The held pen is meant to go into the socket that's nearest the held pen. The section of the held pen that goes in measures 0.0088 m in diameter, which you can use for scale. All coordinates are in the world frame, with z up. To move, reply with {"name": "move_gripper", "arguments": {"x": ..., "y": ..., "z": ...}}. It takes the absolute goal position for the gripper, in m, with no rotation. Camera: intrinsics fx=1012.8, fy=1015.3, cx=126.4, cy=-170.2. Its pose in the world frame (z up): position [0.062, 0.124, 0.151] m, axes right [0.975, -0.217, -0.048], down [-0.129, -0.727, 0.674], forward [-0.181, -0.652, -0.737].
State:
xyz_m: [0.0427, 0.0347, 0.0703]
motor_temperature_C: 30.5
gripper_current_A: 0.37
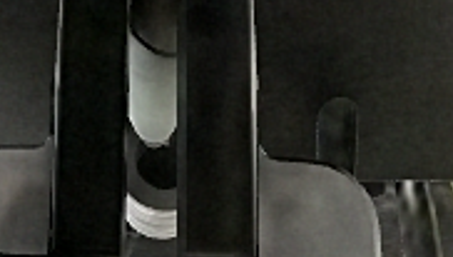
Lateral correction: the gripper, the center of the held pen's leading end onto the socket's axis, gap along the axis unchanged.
{"name": "move_gripper", "arguments": {"x": 0.0447, "y": 0.0335, "z": 0.0724}}
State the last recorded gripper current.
0.37 A
